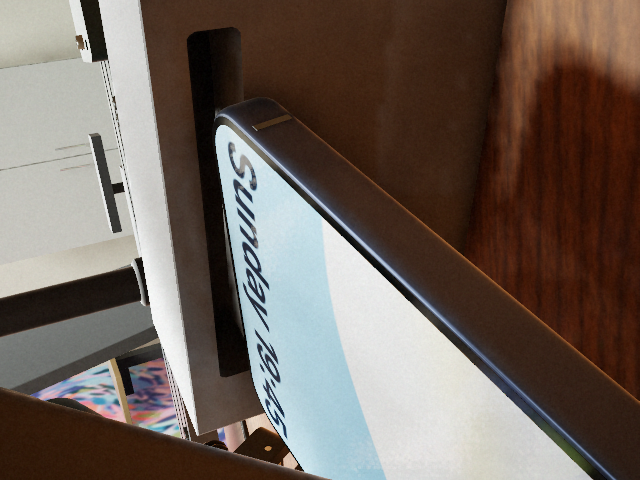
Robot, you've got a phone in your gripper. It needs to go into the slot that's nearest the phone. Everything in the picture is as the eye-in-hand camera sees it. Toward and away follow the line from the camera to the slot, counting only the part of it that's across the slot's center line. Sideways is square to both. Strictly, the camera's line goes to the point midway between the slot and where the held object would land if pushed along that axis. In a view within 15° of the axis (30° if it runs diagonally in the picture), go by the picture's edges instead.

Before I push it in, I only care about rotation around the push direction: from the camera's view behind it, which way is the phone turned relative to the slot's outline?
Counterclockwise

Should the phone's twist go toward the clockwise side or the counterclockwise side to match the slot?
clockwise

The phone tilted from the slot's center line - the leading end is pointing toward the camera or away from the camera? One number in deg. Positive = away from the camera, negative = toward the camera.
-4

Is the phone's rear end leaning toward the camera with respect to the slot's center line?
No

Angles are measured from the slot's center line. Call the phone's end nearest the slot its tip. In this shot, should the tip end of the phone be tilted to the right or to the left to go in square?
It should be tilted to the right.

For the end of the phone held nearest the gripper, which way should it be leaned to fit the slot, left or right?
left

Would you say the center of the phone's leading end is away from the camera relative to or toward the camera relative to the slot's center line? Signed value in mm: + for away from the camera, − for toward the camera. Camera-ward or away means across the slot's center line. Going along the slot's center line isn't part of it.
6.0

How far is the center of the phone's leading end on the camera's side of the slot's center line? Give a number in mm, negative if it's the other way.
-6.0
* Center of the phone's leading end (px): (250, 264)
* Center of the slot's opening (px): (228, 231)
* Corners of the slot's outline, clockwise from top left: (185, 32), (240, 25), (258, 367), (220, 379)
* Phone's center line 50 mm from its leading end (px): (412, 461)
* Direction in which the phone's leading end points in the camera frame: [-0.52, -0.53, 0.67]
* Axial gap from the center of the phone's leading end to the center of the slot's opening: 4.6 mm
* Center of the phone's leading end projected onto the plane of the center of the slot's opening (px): (242, 251)
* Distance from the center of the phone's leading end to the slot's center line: 6.0 mm
